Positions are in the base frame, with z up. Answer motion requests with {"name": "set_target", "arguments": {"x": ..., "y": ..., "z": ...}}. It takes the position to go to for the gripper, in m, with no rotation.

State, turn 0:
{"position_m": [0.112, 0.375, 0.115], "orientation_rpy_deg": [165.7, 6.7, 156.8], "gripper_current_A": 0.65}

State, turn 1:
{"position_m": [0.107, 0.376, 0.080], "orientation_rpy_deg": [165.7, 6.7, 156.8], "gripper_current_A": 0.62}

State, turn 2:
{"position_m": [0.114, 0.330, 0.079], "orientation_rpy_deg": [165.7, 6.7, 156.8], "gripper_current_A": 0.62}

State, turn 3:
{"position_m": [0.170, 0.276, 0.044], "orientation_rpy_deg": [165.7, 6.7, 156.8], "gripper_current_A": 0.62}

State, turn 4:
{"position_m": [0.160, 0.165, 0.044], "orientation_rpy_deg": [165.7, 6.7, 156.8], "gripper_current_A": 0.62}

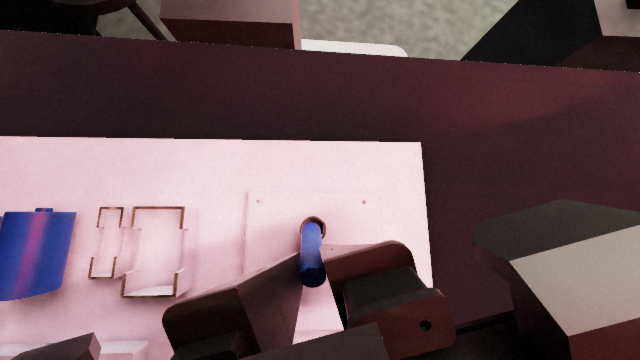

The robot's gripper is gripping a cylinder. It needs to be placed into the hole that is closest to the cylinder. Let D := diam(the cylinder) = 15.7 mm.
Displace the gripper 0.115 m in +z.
{"name": "set_target", "arguments": {"x": 0.160, "y": 0.165, "z": 0.159}}
